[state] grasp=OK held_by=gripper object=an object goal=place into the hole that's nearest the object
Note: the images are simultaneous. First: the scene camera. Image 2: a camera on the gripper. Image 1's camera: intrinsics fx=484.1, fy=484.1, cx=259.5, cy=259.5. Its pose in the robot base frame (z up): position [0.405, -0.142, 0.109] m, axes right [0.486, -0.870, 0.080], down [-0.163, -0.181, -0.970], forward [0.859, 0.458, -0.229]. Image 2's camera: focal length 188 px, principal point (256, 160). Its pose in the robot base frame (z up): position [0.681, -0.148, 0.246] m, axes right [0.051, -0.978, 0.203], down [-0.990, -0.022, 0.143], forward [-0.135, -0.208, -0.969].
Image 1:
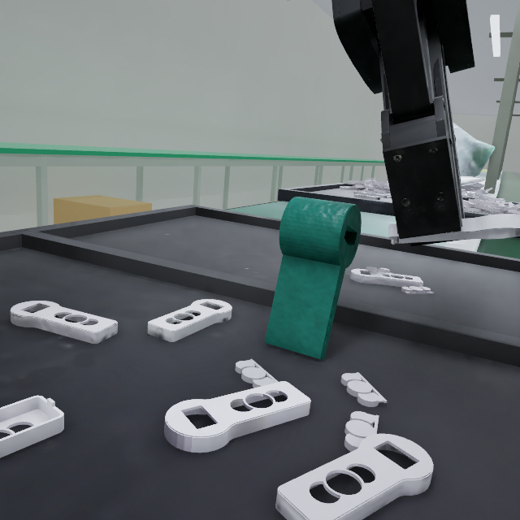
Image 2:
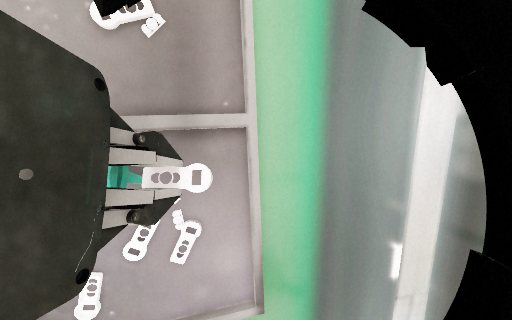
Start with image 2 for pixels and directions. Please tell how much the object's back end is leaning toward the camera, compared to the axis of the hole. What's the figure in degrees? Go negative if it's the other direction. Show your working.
If it were straight, the object would be seen about 72° from end-on
It's seen about 59° from end-on
Its back end leans 72 - 59 = 13° toward the camera, so its leading end points away from the camera
=> +13
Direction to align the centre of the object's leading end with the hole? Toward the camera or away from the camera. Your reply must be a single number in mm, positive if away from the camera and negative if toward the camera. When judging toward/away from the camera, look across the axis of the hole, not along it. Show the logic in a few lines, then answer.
Image 2: leading end at (144, 178), hole at (120, 175)
Image 1: leading end at (391, 236), hole at (350, 237)
Let g be the gap along the axis, d the offset away from image 2's camera, and s the offset downward in image 2
s ≈ 2.2 mm
In image 2 it looks 17.5 mm out along the axis: 0.92 g + 0.4 d = 17.5
In image 1 it looks -3.7 mm across the axis (down is positive): 1.0 d - 0.06 s = -3.7
Solving: g = 20.6 mm, d = -3.6 mm
=> +3.6
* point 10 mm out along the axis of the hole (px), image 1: (369, 240)
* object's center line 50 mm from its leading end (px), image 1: (507, 228)
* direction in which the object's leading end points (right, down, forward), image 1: [-0.89, 0.05, 0.45]
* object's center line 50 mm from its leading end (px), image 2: (202, 178)
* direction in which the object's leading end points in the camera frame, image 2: [-1.00, 0.00, 0.02]
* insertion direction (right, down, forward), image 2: [-0.98, -0.02, -0.21]
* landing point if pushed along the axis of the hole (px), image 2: (117, 178)
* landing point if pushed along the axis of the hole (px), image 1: (350, 229)
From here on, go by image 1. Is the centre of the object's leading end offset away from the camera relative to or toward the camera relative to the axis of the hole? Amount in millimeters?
toward, 2.0 mm
